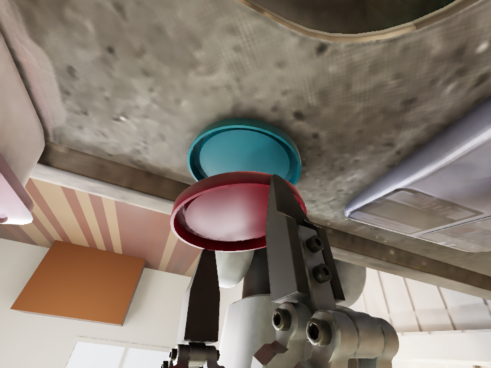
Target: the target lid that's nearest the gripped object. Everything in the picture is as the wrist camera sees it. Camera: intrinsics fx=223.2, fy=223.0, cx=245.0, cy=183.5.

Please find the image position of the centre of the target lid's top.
[243, 171]
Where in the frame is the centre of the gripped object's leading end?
[239, 212]
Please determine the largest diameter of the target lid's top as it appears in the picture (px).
115
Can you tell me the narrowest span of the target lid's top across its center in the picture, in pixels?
76
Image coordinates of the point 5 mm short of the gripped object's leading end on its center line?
[239, 219]
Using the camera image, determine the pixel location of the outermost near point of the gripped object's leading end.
[244, 169]
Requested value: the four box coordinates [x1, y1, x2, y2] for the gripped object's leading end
[172, 170, 302, 240]
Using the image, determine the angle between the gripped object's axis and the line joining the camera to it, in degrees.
59
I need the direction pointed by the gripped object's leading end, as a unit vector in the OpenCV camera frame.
[-0.09, -0.78, 0.62]
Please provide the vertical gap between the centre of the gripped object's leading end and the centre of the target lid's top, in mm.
33.5
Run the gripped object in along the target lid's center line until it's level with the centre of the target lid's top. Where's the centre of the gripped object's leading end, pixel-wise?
[244, 172]
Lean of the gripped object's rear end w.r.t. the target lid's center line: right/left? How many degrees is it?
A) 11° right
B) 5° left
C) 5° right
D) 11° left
A
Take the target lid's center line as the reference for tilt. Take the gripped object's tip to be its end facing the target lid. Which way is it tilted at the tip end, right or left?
left
